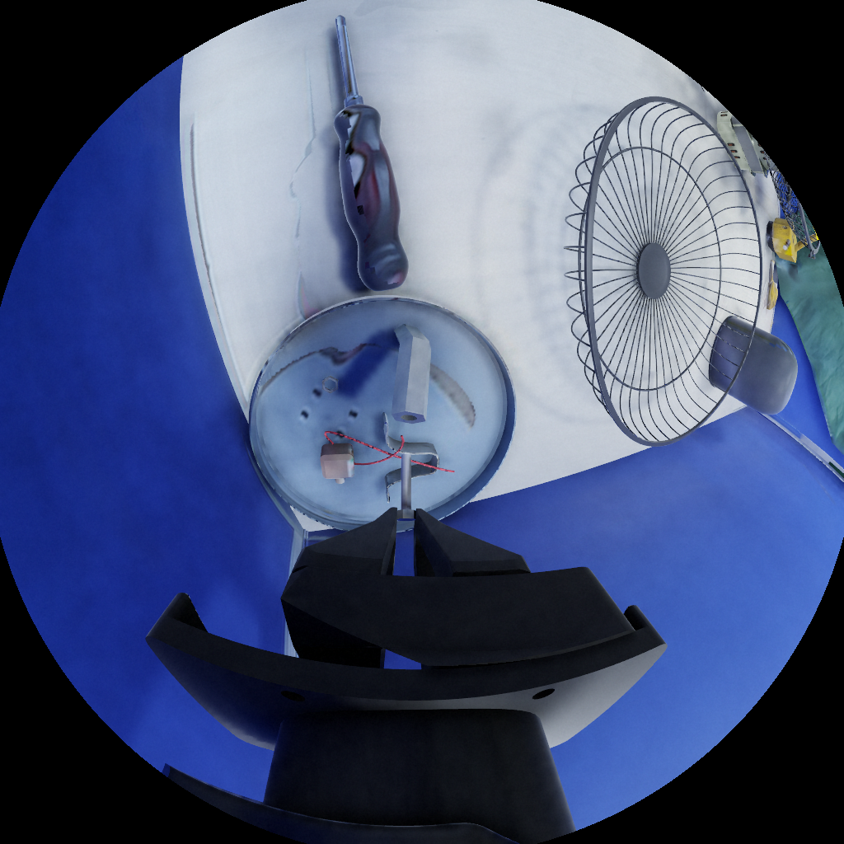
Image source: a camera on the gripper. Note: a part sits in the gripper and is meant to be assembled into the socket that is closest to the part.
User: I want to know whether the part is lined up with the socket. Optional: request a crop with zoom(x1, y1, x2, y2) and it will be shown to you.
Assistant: zoom(340, 360, 500, 520)
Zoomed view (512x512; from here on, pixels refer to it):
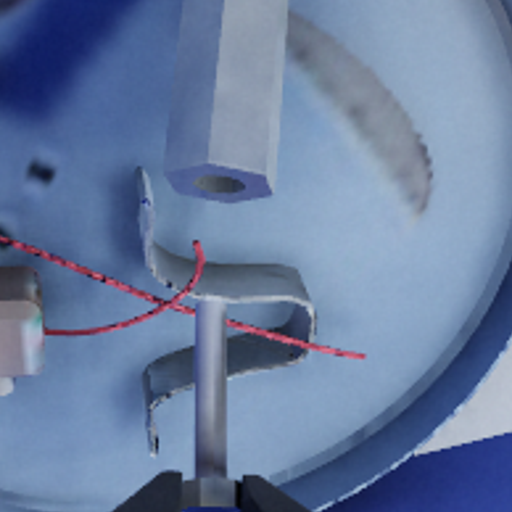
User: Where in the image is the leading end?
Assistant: (210, 305)
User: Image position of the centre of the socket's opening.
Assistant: (219, 184)
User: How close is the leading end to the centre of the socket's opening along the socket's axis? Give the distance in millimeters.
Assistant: 19 mm
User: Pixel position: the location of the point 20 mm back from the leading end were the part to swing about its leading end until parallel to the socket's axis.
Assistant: (199, 437)
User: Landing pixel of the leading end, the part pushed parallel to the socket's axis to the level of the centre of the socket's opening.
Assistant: (221, 185)
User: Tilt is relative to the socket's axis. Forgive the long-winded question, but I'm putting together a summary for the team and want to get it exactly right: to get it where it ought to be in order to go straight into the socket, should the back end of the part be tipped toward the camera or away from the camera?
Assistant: Away
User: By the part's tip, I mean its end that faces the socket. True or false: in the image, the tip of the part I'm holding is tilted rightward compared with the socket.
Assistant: False
